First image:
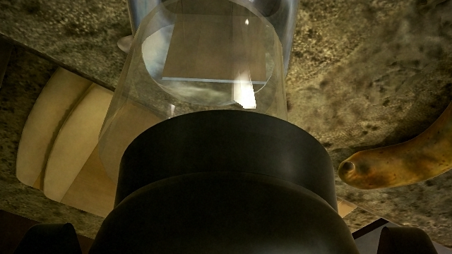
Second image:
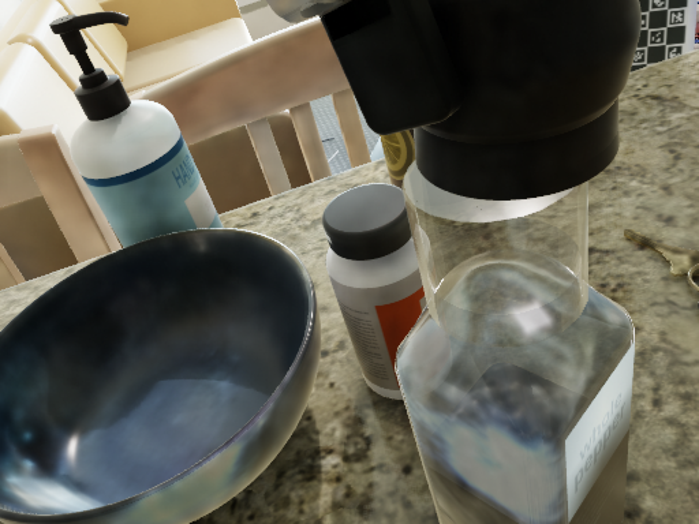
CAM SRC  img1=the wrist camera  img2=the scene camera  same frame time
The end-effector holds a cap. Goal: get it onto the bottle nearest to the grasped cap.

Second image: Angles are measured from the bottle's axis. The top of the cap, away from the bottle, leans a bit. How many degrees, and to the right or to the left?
2° to the right

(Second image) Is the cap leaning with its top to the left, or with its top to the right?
Top to the right

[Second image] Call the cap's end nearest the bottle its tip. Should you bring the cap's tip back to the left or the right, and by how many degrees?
The right, 2°

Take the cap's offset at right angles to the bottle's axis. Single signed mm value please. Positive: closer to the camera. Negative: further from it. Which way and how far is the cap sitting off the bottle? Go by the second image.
-5

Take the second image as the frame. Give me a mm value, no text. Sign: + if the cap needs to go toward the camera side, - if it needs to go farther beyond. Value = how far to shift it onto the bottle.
5

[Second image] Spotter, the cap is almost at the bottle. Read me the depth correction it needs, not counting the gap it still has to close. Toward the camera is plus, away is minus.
+5 mm

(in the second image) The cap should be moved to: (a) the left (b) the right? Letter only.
a

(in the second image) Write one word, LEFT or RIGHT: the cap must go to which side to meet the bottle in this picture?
LEFT
